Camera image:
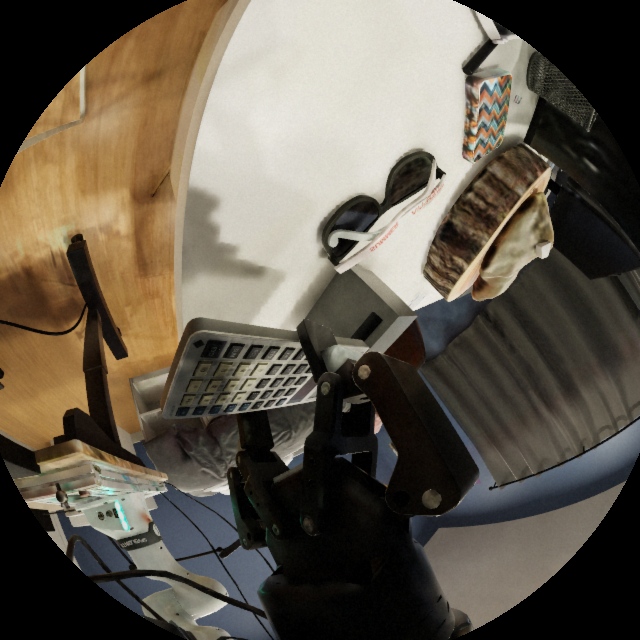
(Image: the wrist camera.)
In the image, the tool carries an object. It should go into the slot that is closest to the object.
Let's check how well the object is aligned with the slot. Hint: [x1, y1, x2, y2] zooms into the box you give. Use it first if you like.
[160, 220, 470, 530]
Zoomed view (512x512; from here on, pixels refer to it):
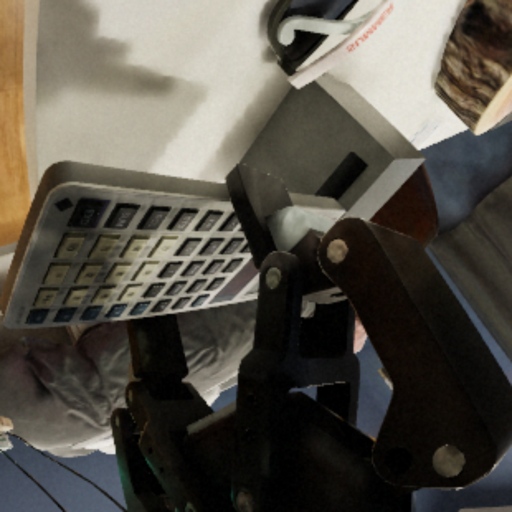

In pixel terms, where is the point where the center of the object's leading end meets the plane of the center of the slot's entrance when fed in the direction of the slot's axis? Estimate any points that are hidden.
(329, 238)

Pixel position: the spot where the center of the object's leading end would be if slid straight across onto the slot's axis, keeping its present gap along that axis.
(284, 210)

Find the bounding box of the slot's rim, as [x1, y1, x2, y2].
[280, 149, 368, 250]

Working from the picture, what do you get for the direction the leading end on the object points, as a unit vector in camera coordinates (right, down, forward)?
[0.62, 0.13, 0.77]

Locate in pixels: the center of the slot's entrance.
(321, 202)

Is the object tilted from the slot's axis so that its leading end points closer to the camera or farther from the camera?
farther

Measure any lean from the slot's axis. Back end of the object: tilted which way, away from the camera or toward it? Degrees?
Toward the camera, 3°

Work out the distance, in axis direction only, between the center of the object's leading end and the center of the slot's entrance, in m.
0.0362 m

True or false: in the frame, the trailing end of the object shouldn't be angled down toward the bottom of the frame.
False

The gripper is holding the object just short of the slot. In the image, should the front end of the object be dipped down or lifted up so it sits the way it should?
up

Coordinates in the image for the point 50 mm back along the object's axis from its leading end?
(224, 256)
